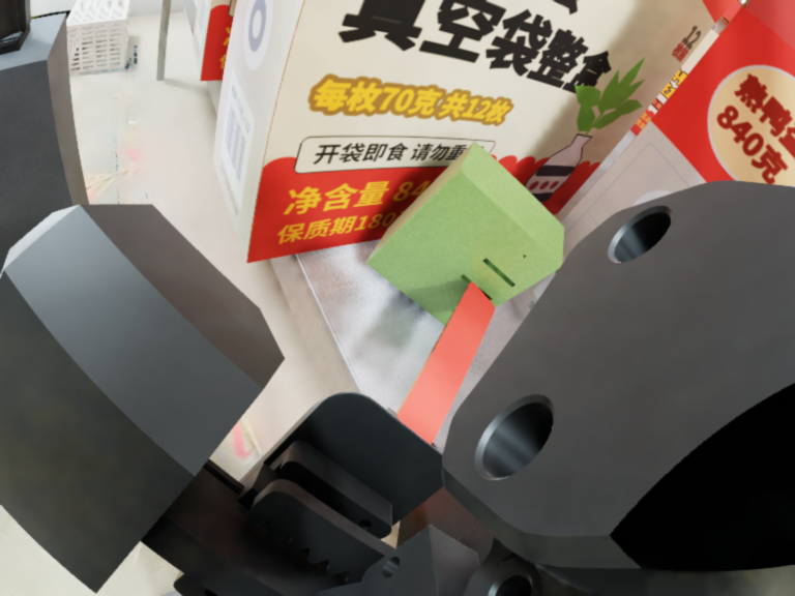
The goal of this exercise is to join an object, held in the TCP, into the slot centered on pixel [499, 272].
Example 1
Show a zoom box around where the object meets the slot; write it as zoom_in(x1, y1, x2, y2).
zoom_in(370, 190, 600, 420)
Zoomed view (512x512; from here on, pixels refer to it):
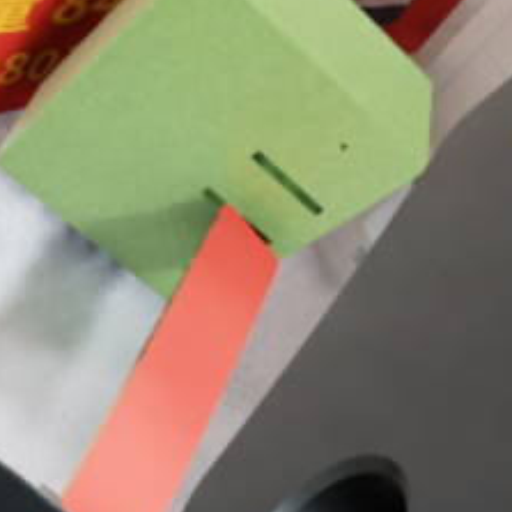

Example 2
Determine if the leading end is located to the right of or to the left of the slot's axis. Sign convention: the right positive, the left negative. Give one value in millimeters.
-4.7

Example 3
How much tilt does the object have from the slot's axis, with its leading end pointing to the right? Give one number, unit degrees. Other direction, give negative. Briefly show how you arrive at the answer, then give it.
Leading end at (251, 232)
50 mm back along its center line: (165, 406)
If it were straight, that would be at (193, 418)
The difference has a component of 30.8 px to the left
At about 5.49 px/mm, that's 30.8 / 5.49 = 5.6 mm
Its rear end leans asin(5.6 / 50) = 6° that way, so its leading end points to the right
Answer: +6

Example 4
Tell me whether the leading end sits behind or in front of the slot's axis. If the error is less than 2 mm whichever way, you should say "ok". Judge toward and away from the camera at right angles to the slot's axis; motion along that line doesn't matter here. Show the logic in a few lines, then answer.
Leading end at (251, 232), slot at (287, 183)
Gap along the axis ≈ 3.9 mm
Pushed straight in, it lands at (255, 220)
Its miss has a component of 44.2 px away from the viewer
Scale that way ≈ 3.46 px/mm
Offset = 44.2 / 3.46 = 12.8 mm
Answer: Behind

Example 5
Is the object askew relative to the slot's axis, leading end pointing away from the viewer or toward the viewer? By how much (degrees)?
Away, 1°

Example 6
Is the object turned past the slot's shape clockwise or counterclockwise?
clockwise

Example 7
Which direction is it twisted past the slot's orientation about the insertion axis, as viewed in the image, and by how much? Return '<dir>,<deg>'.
clockwise,5

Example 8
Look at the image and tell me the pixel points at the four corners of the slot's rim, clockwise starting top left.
(250, 156), (258, 150), (324, 210), (315, 215)

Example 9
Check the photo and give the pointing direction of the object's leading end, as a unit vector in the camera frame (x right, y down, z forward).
[0.45, -0.63, 0.63]

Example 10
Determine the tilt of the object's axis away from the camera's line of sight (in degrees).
44°
